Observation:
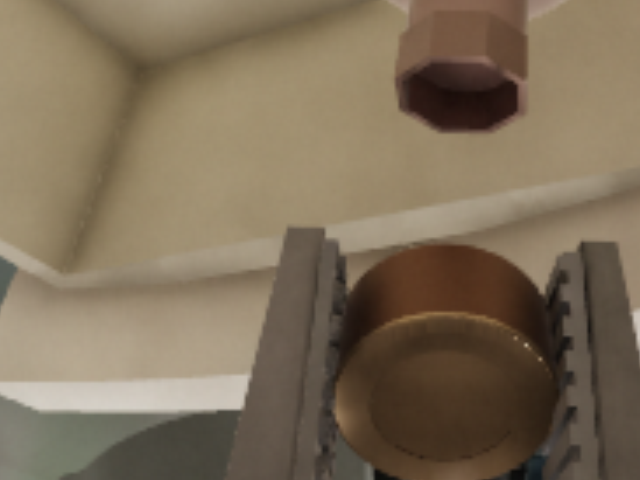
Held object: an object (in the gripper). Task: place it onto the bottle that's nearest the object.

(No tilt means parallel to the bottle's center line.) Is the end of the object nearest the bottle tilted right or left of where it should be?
left
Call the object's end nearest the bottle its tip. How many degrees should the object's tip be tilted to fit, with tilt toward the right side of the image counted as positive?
3.5°
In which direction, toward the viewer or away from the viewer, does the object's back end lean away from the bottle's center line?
toward
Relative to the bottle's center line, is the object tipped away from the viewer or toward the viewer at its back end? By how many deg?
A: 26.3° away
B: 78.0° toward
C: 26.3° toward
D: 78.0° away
C
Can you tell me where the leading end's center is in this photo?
(444, 325)
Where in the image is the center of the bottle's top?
(460, 97)
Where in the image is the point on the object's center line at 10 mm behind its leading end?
(445, 380)
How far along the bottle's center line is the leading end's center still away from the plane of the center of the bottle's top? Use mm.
40 mm
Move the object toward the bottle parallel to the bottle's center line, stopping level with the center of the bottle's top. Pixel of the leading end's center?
(463, 95)
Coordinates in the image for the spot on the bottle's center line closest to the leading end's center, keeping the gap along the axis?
(441, 325)
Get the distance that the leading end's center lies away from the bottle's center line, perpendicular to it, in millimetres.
1 mm
